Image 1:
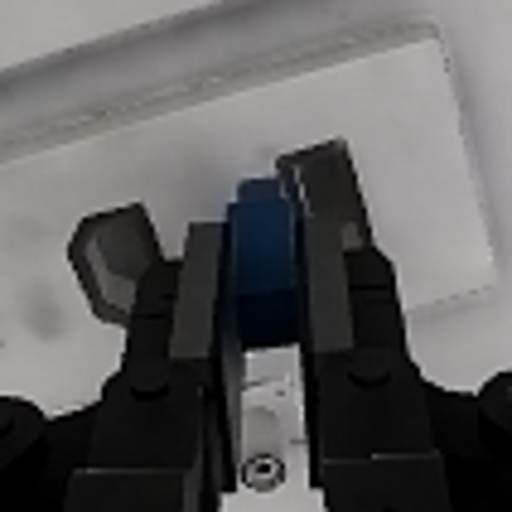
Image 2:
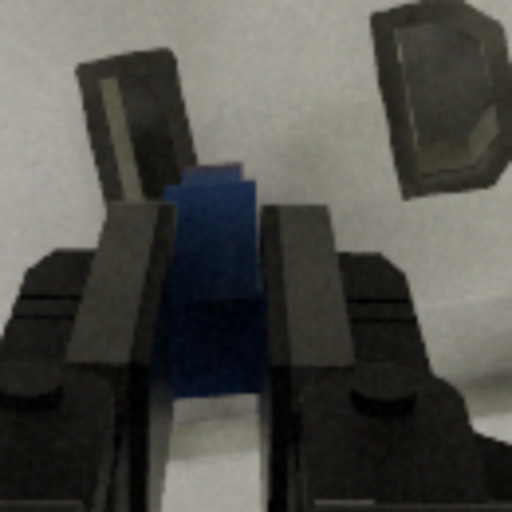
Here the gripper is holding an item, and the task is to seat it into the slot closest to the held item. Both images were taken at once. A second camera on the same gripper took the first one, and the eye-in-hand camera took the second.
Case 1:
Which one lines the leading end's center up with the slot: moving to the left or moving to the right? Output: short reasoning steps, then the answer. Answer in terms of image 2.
Leading end at (220, 242), slot at (143, 151)
Gap along the axis ≈ 14.2 mm
Pushed straight in, it lands at (231, 196)
Its miss has a component of 97.2 px to the right
Scale that way ≈ 8.32 px/mm
Offset = 97.2 / 8.32 = 11.7 mm
Final answer: Left
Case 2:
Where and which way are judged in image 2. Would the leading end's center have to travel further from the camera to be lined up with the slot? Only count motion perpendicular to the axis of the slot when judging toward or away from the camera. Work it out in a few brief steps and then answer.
Image 2: leading end at (220, 242), slot at (143, 151)
Image 1: leading end at (269, 228), slot at (328, 209)
Let g be the gap along the axis, d the offset away from image 2's camera, and s the offset to the right in image 2
s ≈ 11.7 mm
In image 2 it looks 6.0 mm out along the axis: 0.36 g + 0.93 d - 0.08 s = 6.0
In image 1 it looks 0.9 mm out along the axis: 0.48 g - 0.79 d - 0.38 s = 0.9
Solving: g = 14.3 mm, d = 1.9 mm
Final answer: No
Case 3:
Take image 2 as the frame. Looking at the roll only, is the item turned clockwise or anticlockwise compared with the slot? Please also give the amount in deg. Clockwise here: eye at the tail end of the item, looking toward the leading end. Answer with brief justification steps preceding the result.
Across its leading end, its midline runs from (190, 245) to (249, 240)
Matched to the slot, that would run from (191, 248) to (249, 237)
So it's rolled about 6° clockwise
Final answer: Clockwise, 6 deg
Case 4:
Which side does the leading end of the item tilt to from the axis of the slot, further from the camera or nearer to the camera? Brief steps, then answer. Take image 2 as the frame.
Leading end at (220, 242)
20 mm back along its center line: (216, 320)
If it were straight, that would be at (200, 323)
The difference has a component of 7.3 px nearer to the camera
At about 9.45 px/mm, that's 7.3 / 9.45 = 0.8 mm
Its tail end leans asin(0.8 / 20) = 2° that way, so its leading end points further from the camera
Final answer: Further
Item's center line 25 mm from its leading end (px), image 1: (268, 317)
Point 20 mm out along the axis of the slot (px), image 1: (342, 269)
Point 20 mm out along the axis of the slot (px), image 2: (116, 214)
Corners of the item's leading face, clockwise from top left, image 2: (183, 166), (242, 161), (256, 317), (198, 322)
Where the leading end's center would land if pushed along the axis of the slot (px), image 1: (263, 187)
